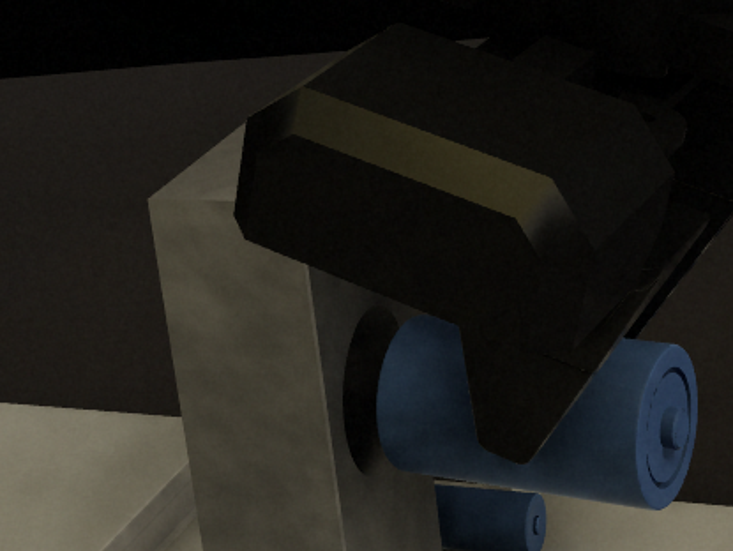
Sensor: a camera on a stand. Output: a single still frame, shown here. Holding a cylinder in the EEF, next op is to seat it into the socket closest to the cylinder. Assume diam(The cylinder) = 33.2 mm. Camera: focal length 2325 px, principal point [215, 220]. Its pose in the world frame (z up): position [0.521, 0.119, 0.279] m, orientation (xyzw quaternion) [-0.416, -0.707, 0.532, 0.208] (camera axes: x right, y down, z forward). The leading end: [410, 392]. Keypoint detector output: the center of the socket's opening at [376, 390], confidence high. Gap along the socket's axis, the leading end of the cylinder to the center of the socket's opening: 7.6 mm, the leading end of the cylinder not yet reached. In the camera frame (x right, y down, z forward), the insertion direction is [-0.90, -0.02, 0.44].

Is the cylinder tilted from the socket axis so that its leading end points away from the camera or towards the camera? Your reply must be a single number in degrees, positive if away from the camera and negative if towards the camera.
5.8
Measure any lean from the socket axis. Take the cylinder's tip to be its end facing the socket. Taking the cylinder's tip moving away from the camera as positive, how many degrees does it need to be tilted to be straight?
-5.8°
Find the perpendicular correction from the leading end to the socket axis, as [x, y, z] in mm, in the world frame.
[0.4, 0.1, 0.1]
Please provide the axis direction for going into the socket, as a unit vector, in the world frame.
[0.18, -0.98, 0.00]
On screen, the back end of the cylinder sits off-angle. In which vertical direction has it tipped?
Down
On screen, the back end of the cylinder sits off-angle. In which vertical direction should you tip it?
Up
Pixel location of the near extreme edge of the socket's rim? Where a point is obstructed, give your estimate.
[342, 389]
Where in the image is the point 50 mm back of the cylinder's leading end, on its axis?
[631, 422]
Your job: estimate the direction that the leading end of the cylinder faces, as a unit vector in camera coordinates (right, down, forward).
[-0.84, -0.08, 0.53]
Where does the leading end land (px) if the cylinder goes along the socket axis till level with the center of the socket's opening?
[376, 390]
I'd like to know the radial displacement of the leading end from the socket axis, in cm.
0.05 cm
